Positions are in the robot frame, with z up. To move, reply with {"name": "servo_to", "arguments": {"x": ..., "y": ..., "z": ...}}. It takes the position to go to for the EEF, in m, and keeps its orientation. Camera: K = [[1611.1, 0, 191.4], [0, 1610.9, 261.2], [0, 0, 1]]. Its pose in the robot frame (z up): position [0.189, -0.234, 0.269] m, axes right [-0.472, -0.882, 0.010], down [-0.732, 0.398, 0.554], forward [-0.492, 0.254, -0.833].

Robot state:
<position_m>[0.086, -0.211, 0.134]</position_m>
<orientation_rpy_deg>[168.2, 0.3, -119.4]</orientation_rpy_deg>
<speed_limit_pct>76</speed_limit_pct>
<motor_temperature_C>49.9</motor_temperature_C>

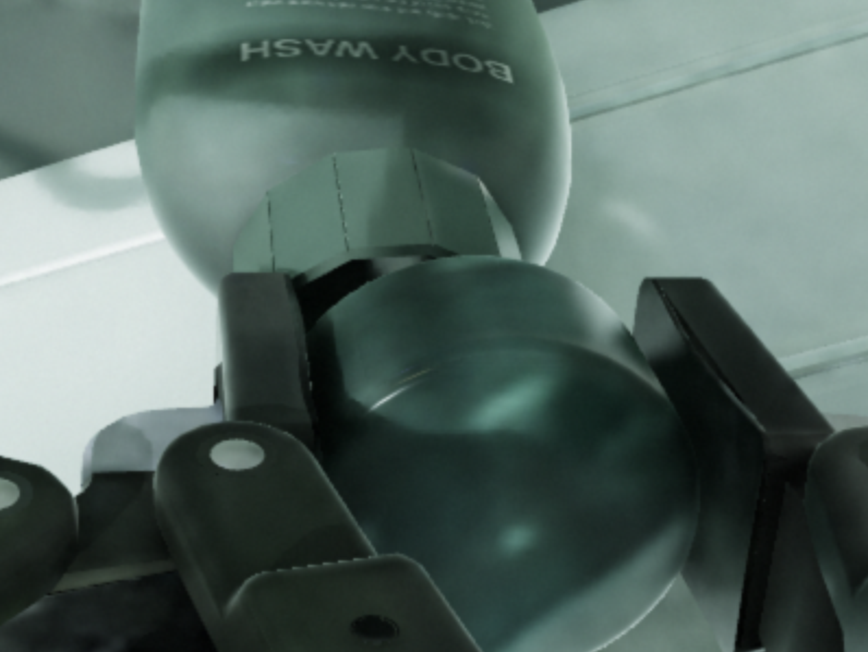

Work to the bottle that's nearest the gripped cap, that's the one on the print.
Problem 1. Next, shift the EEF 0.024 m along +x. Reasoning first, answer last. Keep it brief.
Now at [0.086, -0.211, 0.134]
Move by [0.024, 0.000, 0.000]
x: 0.086 + 0.024 = 0.110
y: -0.211 + 0.000 = -0.211
z: 0.134 + 0.000 = 0.134
Answer: {"name": "servo_to", "arguments": {"x": 0.110, "y": -0.211, "z": 0.134}}
